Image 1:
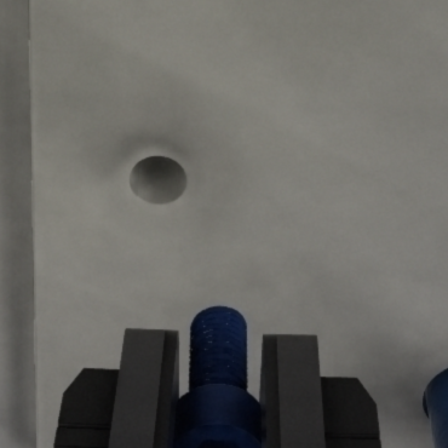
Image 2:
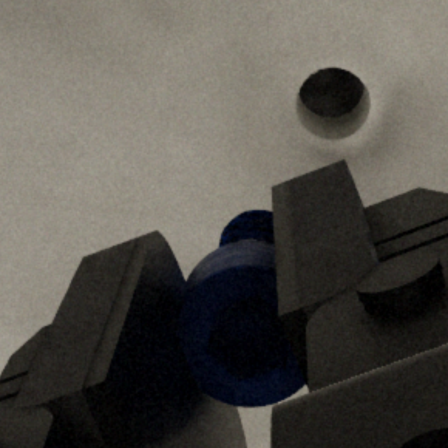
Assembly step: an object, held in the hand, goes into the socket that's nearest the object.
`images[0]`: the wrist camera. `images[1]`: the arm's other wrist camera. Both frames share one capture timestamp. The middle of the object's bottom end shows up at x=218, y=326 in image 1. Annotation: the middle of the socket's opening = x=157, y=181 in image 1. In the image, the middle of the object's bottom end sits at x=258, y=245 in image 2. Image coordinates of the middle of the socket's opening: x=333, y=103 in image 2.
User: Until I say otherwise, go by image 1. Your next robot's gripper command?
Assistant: Shift the object 0.010 m left and 0.003 m farther from the camera. Then push it straight in.
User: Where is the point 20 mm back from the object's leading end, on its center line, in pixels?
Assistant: x=217, y=424
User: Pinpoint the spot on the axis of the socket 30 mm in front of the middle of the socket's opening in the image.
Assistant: x=150, y=293
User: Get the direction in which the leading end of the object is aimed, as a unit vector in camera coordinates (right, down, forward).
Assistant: [0.05, -0.65, 0.76]
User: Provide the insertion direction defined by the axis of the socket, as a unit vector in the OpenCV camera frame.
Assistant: [0.05, -0.64, 0.77]
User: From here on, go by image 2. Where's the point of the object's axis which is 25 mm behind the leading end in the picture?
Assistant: x=249, y=332
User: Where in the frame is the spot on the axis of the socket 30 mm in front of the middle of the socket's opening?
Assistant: x=339, y=159
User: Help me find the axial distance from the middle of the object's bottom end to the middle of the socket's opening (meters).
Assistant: 0.041 m
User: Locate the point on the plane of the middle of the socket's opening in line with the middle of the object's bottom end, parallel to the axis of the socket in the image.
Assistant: x=267, y=150
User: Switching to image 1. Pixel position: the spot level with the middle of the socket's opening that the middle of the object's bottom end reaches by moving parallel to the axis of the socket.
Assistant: x=219, y=167
